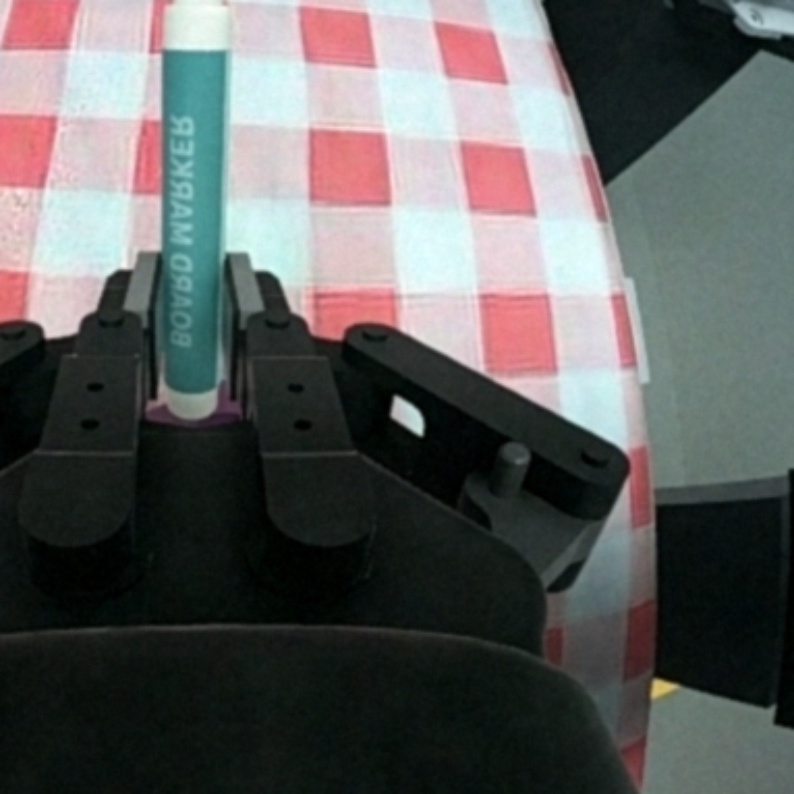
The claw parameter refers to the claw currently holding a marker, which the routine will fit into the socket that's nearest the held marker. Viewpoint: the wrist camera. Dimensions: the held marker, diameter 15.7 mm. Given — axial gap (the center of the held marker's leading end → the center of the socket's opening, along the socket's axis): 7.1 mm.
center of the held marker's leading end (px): [191, 406]
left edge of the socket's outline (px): [195, 425]
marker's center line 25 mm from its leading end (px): [192, 330]
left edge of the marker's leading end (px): [167, 405]
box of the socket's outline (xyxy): [195, 412, 259, 439]
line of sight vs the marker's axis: 53 deg
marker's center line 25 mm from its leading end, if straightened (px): [192, 321]
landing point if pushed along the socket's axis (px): [191, 429]
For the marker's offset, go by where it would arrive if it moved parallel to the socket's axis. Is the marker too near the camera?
Yes
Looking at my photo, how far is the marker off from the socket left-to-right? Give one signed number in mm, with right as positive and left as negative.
-10 mm
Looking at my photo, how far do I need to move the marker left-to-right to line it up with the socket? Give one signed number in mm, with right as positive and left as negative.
+10 mm
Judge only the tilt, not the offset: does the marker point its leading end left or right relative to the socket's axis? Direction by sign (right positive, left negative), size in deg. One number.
0
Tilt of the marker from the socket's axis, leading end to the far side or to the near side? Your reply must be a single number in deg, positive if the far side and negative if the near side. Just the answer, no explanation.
13
